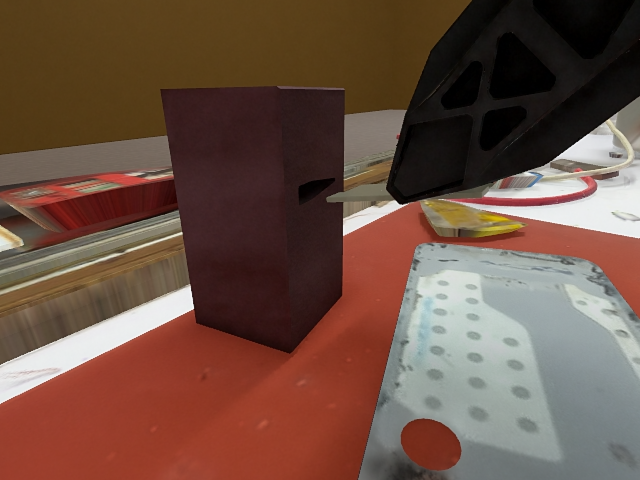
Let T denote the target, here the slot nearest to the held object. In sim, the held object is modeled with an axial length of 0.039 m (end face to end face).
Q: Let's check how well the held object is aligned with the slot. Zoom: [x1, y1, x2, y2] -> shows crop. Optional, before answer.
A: [250, 20, 550, 320]
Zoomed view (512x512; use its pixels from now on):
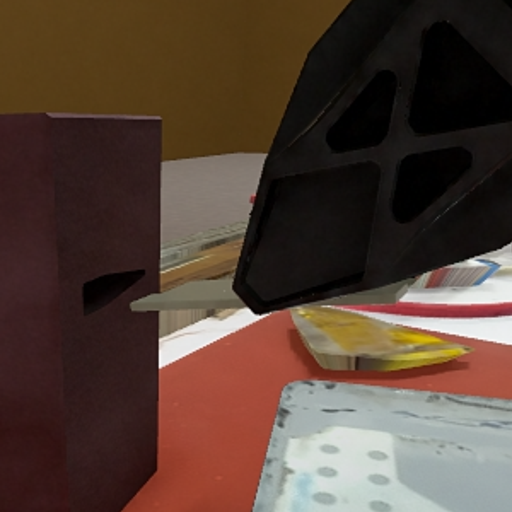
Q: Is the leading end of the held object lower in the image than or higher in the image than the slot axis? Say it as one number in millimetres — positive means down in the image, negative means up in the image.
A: +0.7
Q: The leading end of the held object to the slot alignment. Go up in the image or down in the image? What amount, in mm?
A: 0.7 mm up
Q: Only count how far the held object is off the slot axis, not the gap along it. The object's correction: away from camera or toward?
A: Toward the camera.
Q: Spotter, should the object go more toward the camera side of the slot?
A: Yes
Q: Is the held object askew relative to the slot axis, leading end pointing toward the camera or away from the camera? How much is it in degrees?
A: 10° away
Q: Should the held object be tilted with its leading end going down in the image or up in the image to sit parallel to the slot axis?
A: up
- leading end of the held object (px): [162, 293]
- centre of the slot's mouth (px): [117, 285]
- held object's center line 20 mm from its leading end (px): [275, 288]
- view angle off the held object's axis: 58°
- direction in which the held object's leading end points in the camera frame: [-0.81, -0.04, 0.59]
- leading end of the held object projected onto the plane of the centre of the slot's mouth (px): [120, 289]
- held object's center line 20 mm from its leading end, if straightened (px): [281, 306]
